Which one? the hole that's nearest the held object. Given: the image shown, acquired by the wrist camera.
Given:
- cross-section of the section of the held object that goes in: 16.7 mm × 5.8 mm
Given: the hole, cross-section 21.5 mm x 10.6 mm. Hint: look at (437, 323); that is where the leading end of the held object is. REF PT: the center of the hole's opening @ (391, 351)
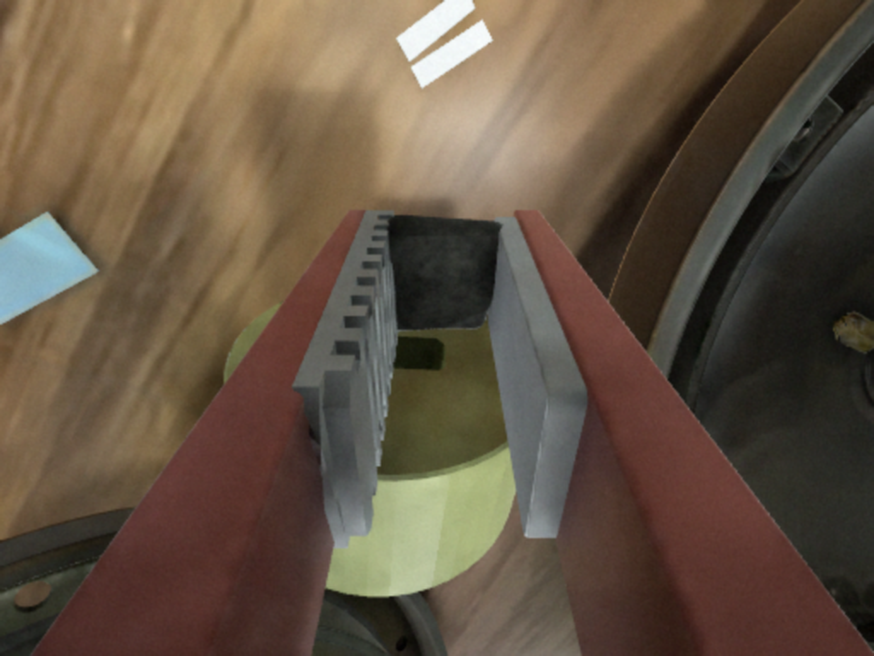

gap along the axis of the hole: 12 mm
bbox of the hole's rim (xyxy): [335, 333, 446, 370]
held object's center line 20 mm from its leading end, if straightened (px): (450, 210)
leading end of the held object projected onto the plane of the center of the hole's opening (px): (431, 376)
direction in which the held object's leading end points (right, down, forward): [-0.08, 0.63, 0.78]
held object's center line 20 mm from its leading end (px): (449, 231)

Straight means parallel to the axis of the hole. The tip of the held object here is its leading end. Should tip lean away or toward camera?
toward

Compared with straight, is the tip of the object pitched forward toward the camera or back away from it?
The tip is pitched back away from the camera.

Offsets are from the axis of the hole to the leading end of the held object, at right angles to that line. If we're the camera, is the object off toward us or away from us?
toward us

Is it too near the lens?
Yes

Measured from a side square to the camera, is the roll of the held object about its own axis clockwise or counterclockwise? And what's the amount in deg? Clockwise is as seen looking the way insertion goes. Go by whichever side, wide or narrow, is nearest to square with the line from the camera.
counterclockwise, 6°
